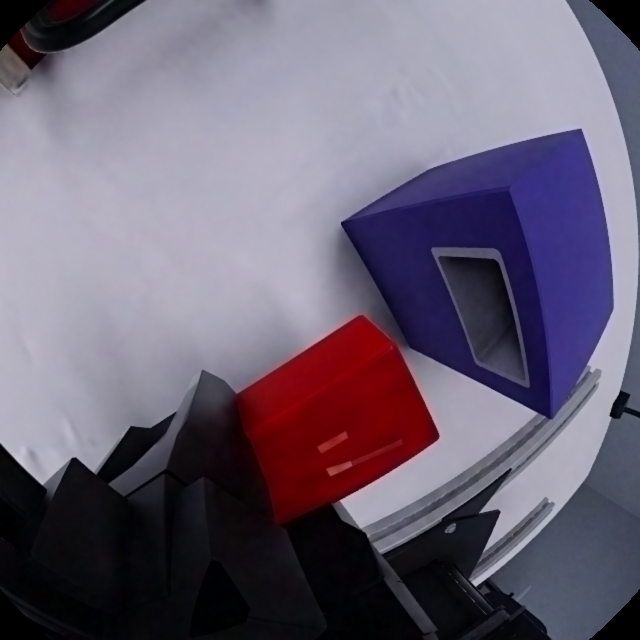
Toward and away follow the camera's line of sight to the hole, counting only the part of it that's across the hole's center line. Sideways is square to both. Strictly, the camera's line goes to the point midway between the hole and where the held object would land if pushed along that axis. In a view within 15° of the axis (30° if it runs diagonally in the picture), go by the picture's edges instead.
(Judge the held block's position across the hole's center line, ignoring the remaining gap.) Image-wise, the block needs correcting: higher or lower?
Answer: Lower
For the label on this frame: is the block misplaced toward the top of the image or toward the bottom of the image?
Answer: Top
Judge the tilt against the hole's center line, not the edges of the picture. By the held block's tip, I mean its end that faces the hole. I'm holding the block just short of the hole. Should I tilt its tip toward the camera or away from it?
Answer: Away from the camera.
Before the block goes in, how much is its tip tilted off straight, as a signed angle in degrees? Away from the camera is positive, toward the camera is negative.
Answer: -5°
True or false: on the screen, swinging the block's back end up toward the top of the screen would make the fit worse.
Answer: True
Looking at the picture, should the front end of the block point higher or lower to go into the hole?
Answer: higher
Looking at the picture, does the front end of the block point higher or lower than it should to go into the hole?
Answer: lower
